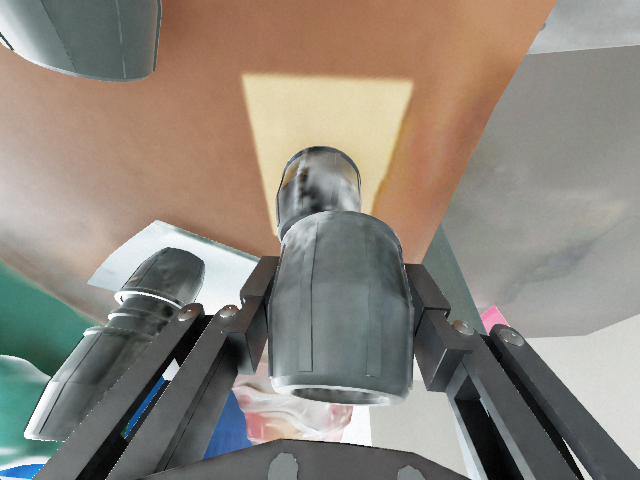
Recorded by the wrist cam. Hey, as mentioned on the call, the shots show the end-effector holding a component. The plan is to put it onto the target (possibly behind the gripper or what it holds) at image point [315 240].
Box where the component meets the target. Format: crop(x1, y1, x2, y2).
crop(180, 110, 540, 470)
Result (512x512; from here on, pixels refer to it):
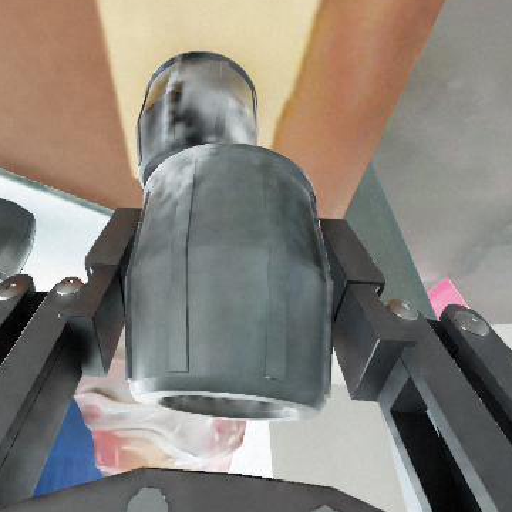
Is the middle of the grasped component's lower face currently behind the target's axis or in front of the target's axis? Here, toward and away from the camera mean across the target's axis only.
in front
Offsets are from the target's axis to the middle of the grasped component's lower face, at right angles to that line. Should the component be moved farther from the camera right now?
Yes
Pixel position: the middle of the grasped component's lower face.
[227, 206]
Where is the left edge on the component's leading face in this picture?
[145, 201]
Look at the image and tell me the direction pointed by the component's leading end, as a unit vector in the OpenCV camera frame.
[0.07, -0.73, 0.68]
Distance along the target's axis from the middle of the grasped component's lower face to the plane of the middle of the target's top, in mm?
11 mm
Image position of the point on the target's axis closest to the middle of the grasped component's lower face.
[189, 213]
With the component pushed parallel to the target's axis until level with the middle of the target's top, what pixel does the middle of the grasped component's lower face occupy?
[227, 178]
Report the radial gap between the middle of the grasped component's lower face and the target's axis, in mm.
12
